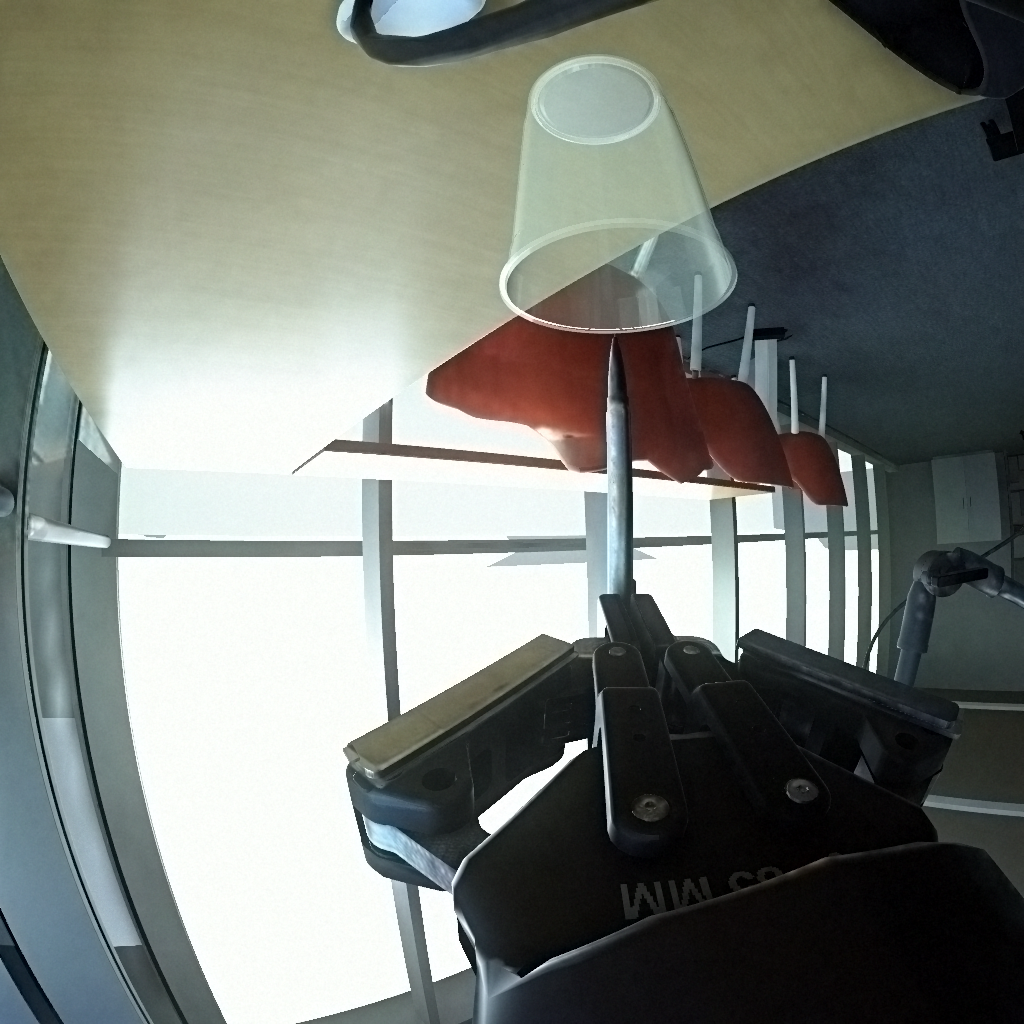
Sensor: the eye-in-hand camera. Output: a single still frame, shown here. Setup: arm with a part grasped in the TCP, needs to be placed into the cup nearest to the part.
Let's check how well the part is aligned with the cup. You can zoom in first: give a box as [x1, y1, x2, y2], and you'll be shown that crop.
[390, 10, 880, 500]
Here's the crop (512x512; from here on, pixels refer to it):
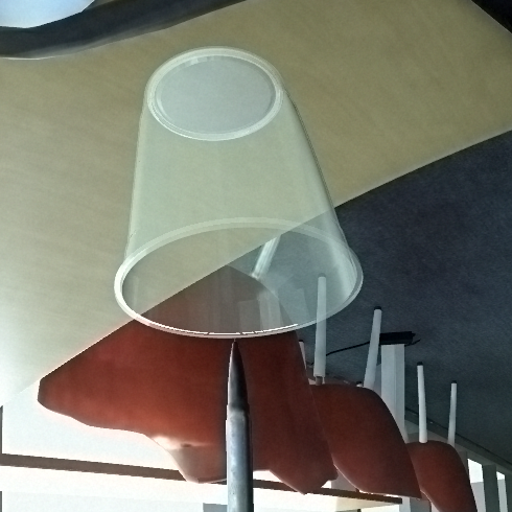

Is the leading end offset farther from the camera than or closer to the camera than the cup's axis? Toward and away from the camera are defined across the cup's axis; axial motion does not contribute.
closer

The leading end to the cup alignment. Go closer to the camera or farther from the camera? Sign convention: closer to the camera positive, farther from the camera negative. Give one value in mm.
-6.2

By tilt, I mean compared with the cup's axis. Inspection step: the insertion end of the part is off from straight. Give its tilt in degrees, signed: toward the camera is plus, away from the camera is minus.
-2°

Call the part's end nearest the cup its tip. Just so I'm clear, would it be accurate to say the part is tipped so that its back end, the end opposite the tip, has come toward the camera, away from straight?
Yes
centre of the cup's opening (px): (239, 290)
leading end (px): (234, 338)
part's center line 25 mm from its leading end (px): (237, 404)
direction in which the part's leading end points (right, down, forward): [0.02, -0.99, 0.10]
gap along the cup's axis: 22.9 mm
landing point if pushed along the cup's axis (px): (229, 284)
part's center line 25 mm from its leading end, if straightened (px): (240, 404)
